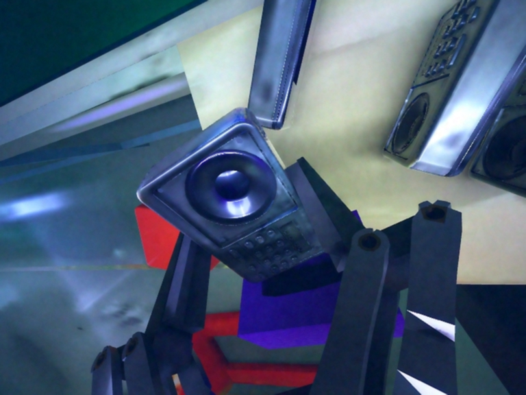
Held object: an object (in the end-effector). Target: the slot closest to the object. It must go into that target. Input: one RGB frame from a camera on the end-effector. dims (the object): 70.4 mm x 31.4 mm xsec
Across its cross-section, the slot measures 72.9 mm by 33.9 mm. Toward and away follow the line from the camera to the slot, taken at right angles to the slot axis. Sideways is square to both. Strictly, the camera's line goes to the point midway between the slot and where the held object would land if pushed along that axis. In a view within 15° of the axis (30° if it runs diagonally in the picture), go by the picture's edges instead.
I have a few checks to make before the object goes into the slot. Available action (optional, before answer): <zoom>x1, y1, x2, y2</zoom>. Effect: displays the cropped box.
<zoom>160, 110, 420, 370</zoom>
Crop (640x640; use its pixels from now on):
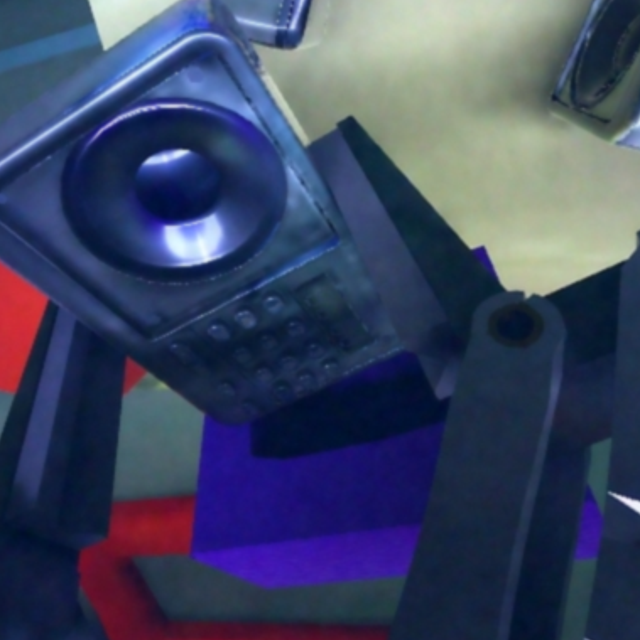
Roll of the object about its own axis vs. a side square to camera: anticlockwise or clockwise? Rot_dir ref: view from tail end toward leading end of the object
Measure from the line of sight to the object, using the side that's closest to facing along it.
clockwise
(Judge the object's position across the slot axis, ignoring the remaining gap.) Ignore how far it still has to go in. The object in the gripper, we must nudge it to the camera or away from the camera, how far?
To the camera, 8.4 mm.
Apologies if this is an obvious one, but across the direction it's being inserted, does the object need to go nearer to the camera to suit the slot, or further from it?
nearer
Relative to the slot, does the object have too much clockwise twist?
No.
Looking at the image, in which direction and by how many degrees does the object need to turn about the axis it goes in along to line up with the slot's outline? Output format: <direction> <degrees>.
clockwise 11
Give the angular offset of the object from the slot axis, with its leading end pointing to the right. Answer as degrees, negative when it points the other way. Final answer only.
-1
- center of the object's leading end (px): (311, 356)
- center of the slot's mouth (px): (344, 394)
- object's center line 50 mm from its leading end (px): (229, 266)
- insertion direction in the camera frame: [0.52, 0.64, 0.57]
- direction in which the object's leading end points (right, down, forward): [0.51, 0.65, 0.56]
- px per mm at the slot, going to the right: 3.0
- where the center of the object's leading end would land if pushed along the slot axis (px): (330, 376)
